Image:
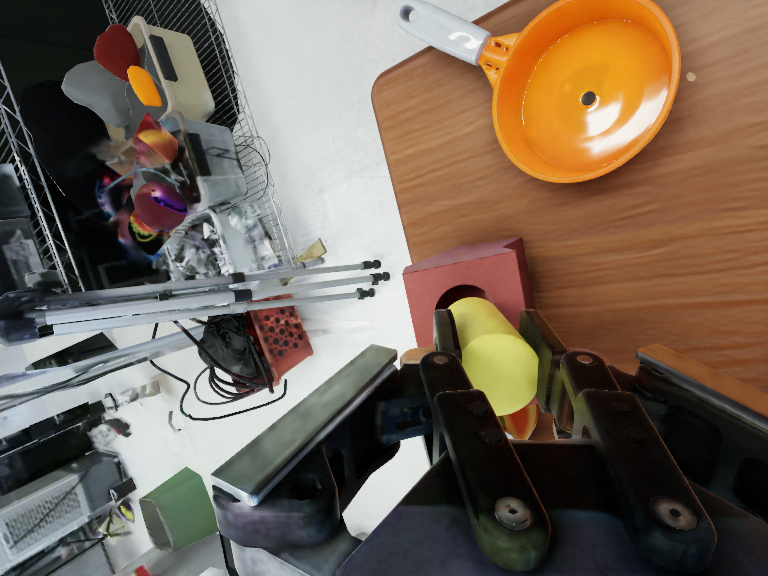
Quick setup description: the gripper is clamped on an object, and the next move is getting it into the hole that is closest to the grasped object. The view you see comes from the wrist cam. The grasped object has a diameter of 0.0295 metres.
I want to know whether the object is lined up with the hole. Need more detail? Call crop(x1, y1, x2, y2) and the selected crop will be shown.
crop(390, 240, 530, 380)
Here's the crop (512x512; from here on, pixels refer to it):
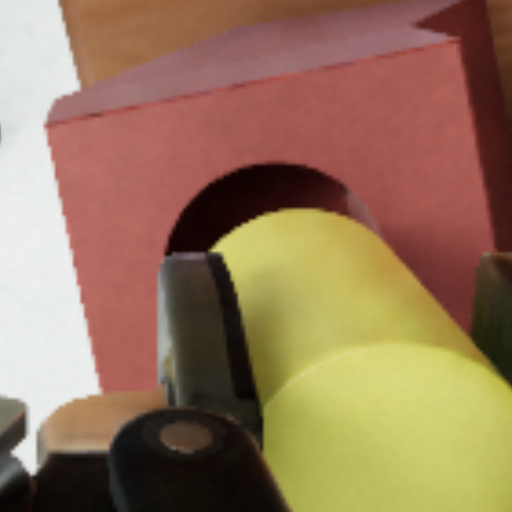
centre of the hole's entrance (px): (274, 272)
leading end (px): (298, 320)
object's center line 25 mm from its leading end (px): (330, 380)
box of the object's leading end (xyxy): [184, 209, 414, 428]
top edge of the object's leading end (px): (302, 208)
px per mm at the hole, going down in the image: 7.0
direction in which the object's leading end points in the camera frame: [0.05, -0.18, 0.98]

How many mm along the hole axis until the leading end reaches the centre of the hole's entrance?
Can't tell exactly from nearly end-on: roughly 0 to 22 mm. A look from the side would settle it.
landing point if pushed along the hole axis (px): (284, 291)

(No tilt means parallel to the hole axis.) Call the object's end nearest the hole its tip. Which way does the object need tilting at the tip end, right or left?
Right

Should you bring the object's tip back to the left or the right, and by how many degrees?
The right, 2°

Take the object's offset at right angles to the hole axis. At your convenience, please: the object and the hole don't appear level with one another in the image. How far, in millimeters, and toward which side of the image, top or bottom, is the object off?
Toward the bottom, 3 mm

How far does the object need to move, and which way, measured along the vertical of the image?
3 mm toward the top

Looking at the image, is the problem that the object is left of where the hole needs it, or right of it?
It's right of it.

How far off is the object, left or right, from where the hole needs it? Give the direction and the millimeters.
1 mm right

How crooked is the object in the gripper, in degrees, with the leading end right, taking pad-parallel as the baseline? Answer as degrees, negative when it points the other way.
0

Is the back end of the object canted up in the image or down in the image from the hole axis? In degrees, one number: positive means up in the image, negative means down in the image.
-3

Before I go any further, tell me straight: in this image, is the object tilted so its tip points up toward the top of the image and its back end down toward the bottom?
Yes
